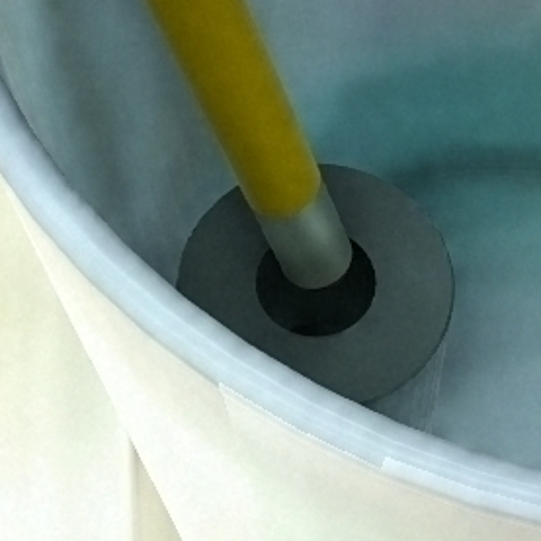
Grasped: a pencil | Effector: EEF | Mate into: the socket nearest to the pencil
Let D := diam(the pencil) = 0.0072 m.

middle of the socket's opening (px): (315, 281)
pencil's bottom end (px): (321, 267)
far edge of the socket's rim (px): (316, 228)
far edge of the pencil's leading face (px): (322, 241)
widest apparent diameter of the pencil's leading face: 62 px
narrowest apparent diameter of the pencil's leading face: 51 px
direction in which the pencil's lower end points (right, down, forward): [0.21, 0.51, 0.83]
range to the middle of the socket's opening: 16.5 cm
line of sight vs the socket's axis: 26 deg
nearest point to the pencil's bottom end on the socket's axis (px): (315, 265)

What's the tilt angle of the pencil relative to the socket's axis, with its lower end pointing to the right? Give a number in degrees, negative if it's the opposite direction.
14

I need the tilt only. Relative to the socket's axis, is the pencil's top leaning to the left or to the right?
left

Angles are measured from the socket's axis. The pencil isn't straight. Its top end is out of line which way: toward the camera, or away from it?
away

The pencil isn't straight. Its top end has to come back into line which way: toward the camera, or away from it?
toward
